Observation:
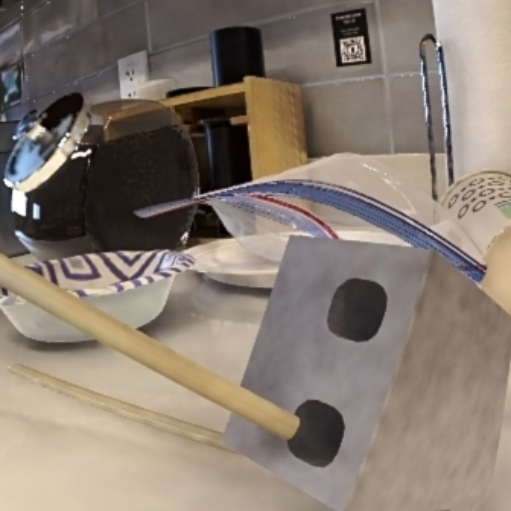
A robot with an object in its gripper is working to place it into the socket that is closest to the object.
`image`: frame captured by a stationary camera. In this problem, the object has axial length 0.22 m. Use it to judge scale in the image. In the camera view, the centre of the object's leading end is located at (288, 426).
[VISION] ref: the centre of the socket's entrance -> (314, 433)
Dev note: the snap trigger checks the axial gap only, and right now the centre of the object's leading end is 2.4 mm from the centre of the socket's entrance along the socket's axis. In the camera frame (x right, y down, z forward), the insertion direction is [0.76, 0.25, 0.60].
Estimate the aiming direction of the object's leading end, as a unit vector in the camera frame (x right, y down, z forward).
[0.81, 0.48, 0.35]
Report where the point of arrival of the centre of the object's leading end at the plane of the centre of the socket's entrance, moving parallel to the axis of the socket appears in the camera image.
(298, 428)
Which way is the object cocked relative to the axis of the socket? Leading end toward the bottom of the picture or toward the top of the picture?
Down
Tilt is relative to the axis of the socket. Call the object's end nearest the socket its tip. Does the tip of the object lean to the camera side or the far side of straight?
It leans to the camera side, by 13°.
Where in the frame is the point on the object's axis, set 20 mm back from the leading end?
(186, 372)
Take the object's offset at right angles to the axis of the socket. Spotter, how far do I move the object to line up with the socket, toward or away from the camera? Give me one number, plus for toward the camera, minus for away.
+3.6 mm
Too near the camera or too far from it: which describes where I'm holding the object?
Too far from it.
